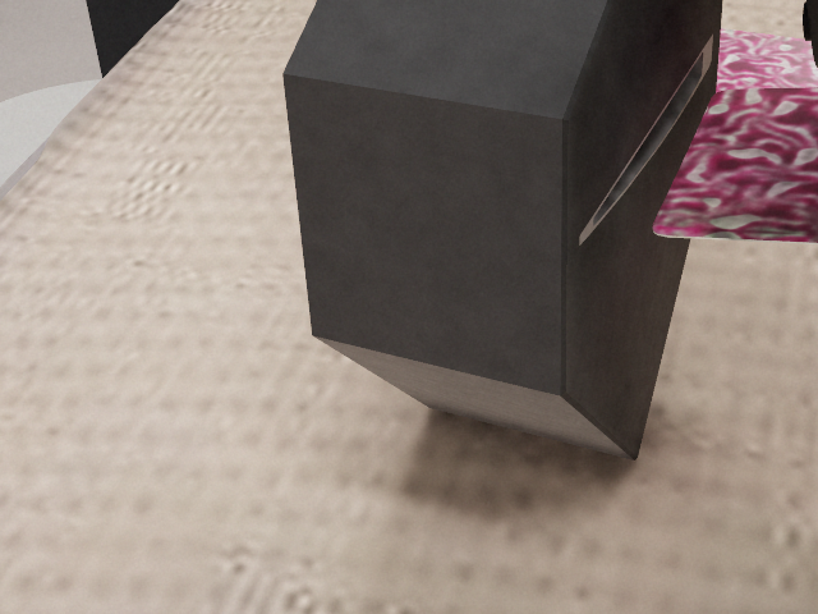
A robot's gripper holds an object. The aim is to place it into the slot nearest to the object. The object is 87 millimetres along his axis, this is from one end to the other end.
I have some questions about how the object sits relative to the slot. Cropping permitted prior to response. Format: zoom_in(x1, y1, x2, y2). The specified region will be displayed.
zoom_in(368, 0, 818, 450)
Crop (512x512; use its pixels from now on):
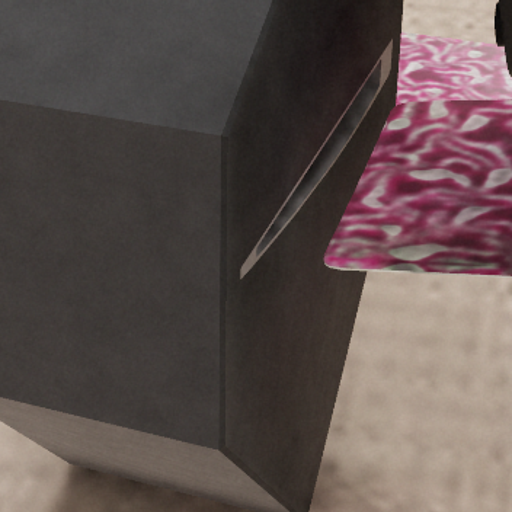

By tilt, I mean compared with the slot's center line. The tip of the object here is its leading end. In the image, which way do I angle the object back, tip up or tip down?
Tip up

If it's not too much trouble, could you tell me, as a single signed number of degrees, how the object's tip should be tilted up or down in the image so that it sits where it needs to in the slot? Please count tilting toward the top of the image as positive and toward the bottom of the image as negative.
+8°

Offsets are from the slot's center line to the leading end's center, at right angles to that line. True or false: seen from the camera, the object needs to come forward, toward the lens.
True

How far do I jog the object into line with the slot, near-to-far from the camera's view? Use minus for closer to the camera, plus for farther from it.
-1.4 mm

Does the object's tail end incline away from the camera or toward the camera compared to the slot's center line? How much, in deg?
Away, 1 degree

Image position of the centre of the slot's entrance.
[323, 162]

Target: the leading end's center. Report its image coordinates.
[359, 179]

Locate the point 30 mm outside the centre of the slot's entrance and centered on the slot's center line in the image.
[511, 193]

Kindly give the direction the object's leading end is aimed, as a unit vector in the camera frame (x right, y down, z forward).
[-0.92, -0.07, 0.38]

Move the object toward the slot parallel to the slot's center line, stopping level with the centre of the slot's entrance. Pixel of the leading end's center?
[323, 173]
